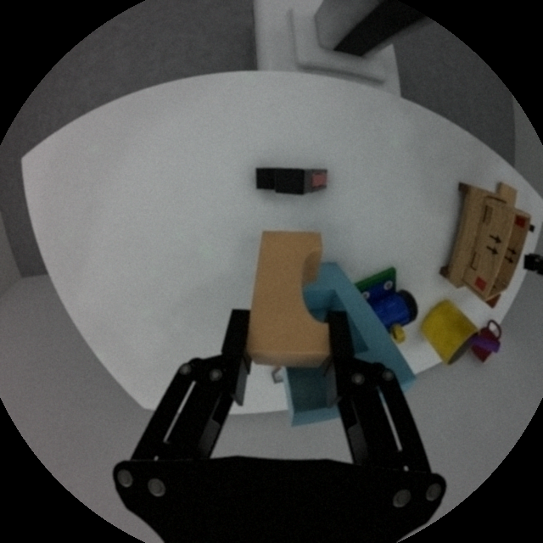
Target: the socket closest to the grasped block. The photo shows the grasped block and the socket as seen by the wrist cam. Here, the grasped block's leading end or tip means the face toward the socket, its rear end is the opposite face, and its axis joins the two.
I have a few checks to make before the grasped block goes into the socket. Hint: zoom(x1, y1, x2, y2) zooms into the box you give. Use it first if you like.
zoom(130, 170, 420, 460)
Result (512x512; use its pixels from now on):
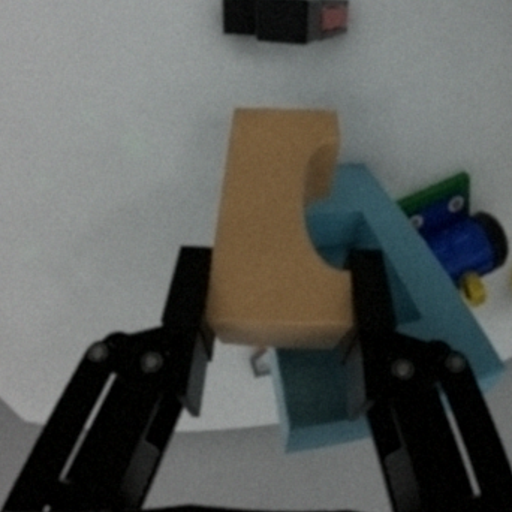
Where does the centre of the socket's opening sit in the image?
[350, 262]
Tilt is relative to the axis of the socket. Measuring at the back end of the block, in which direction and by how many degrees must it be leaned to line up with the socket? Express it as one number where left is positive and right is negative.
+3°
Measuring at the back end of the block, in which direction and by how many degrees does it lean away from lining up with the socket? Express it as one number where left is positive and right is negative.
-3°
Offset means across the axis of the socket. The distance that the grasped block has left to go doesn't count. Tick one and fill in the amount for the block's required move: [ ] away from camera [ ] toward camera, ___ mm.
Away from camera, 15.0 mm
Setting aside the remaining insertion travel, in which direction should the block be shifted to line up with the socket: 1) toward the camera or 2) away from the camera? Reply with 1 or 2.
2
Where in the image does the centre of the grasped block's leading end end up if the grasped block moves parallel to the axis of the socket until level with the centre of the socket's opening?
[279, 285]
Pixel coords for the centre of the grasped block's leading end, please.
[281, 248]
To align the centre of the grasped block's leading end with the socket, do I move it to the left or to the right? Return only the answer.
right
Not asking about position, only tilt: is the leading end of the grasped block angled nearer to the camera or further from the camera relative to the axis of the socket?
further
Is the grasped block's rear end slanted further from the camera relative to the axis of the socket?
no
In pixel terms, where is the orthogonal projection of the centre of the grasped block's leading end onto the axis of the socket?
[357, 227]
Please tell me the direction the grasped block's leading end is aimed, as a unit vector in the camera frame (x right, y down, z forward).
[0.06, 0.59, 0.81]
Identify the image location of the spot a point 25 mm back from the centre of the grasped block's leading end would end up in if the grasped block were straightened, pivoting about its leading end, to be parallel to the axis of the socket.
[283, 174]
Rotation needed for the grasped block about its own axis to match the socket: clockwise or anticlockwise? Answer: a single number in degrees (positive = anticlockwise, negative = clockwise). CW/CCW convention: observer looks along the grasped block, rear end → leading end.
11
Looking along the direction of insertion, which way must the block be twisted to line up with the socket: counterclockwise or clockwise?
counterclockwise
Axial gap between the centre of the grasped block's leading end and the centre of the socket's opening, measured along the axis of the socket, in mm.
15.6 mm
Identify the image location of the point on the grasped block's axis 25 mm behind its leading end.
[283, 203]
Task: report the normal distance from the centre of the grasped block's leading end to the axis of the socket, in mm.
27.1 mm
